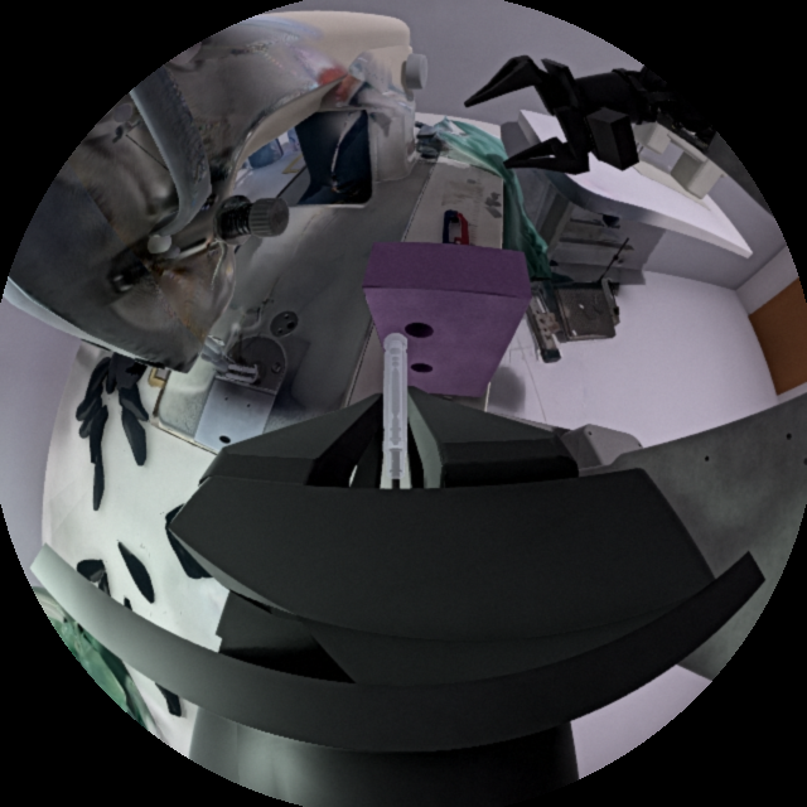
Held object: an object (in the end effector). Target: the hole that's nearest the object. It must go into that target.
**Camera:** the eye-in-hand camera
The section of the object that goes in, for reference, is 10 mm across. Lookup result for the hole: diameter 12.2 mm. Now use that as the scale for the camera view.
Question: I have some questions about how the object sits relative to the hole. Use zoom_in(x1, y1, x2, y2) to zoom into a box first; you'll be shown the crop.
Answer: zoom_in(330, 290, 460, 420)
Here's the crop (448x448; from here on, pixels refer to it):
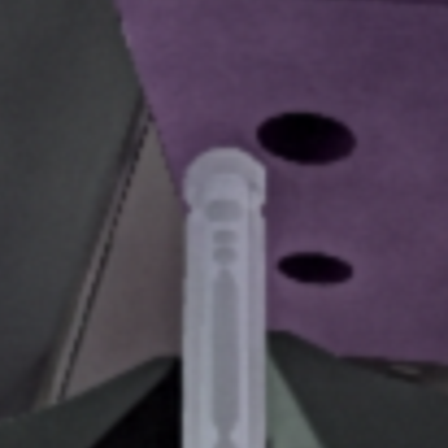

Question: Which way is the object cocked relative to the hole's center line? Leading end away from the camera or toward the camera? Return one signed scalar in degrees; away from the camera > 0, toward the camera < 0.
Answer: 1

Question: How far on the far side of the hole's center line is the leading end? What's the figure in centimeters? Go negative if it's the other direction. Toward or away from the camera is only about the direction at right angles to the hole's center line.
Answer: 0.54

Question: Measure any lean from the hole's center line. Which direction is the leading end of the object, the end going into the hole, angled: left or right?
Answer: left

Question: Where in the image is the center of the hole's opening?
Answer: [306, 139]

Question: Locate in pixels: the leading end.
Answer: [225, 162]

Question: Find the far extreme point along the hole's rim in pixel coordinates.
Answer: [301, 163]

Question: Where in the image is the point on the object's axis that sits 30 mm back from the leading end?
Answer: [224, 390]

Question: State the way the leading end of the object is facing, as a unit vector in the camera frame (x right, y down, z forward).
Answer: [-0.01, -0.95, 0.30]

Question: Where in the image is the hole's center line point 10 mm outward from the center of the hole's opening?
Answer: [298, 211]

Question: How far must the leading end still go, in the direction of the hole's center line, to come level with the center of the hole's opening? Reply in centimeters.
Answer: 0.17 cm

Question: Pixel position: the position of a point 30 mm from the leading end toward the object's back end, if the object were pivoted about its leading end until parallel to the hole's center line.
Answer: [193, 389]

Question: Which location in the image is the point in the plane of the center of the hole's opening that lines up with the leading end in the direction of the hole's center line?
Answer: [227, 151]

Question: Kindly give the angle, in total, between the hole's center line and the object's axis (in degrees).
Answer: 7°
